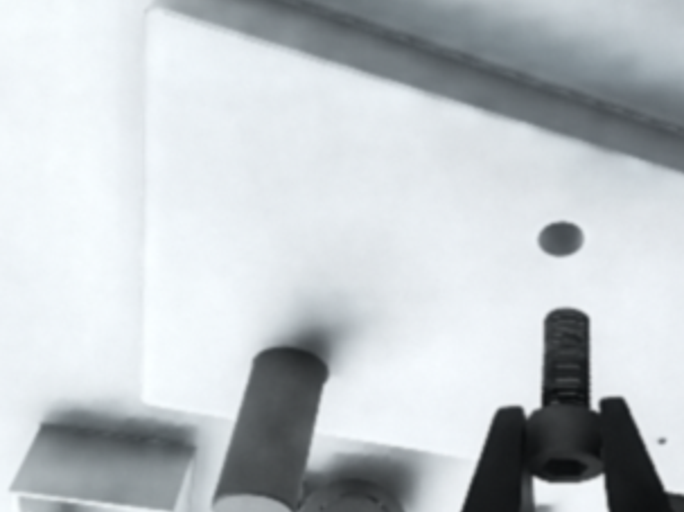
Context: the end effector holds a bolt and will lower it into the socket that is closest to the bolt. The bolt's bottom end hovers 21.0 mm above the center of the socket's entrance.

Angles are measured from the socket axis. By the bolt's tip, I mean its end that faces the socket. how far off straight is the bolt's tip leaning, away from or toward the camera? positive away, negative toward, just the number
-7°
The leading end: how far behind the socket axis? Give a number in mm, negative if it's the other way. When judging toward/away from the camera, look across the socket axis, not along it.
0.0
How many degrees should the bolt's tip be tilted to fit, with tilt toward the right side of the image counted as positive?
-4°
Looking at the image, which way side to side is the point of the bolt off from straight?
Right
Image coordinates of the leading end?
[567, 319]
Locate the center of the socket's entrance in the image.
[561, 239]
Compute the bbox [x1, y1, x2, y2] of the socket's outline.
[538, 222, 584, 256]
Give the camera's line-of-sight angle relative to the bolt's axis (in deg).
55 degrees
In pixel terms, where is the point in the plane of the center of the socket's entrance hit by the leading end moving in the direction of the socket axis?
[562, 239]
